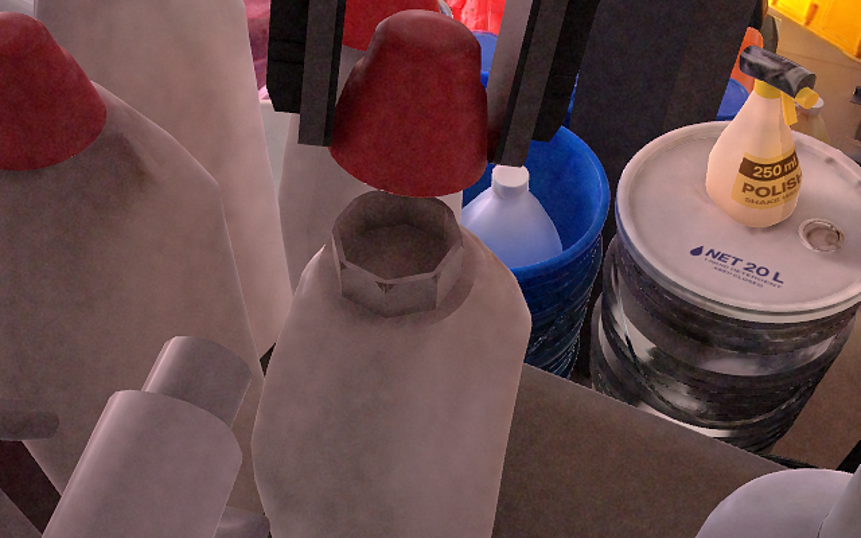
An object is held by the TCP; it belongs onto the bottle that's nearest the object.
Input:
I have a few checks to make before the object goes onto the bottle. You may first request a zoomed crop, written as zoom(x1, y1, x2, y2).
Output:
zoom(140, 0, 560, 420)
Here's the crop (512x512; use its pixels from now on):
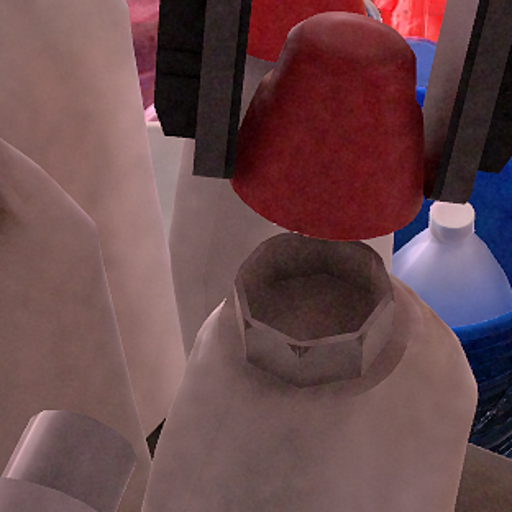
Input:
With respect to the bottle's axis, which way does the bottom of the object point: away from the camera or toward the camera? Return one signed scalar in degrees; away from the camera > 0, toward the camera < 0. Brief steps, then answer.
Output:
Bottom at (325,182)
20 mm back along its center line: (345,82)
If it were straight, that would be at (325,90)
The difference has a component of 10.5 px away from the camera
At about 3.87 px/mm, that's 10.5 / 3.87 = 2.7 mm
Its top leans asin(2.7 / 20) = 8° that way, so its bottom points toward the camera
So: -8
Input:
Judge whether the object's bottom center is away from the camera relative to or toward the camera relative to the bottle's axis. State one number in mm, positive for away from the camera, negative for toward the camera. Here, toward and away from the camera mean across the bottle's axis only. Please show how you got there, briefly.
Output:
Bottom at (325,182), bottle at (313,284)
Gap along the axis ≈ 10.2 mm
Pushed straight on, it lands at (325,223)
Its miss has a component of 60.8 px away from the camera
Scale that way ≈ 4.07 px/mm
Offset = 60.8 / 4.07 = 14.9 mm
So: 14.9
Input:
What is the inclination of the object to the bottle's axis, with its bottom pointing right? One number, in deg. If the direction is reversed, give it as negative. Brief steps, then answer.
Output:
Bottom at (325,182)
20 mm back along its center line: (345,82)
If it were straight, that would be at (325,90)
The difference has a component of 20.8 px right
At about 6.14 px/mm, that's 20.8 / 6.14 = 3.4 mm
Its top leans asin(3.4 / 20) = 10° that way, so its bottom points left
So: -10
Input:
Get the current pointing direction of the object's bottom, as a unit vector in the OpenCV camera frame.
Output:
[-0.18, 0.73, 0.66]
